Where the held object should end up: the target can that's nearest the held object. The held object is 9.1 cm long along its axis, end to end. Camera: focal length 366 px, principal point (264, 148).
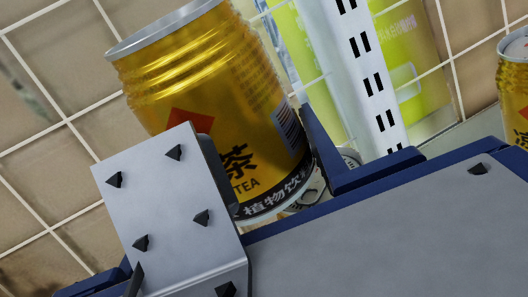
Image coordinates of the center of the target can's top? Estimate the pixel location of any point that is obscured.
(314, 175)
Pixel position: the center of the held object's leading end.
(259, 180)
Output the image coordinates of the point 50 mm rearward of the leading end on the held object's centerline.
(213, 102)
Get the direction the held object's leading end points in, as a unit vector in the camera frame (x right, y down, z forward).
[0.43, 0.78, 0.46]
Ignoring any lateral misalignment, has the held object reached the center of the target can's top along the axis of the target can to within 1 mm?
no
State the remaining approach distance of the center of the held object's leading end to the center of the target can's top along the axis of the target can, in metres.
0.0193 m
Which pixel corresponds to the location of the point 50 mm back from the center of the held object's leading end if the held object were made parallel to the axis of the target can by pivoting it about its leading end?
(214, 100)
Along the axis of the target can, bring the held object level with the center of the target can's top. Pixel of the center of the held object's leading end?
(274, 207)
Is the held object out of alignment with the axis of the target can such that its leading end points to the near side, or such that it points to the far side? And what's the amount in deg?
far side, 2°
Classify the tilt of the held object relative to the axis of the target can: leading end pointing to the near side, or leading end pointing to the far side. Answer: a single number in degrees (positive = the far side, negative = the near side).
2
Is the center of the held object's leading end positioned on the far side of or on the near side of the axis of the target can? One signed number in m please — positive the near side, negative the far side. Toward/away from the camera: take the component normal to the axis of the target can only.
0.0096
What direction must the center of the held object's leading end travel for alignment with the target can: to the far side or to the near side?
far side
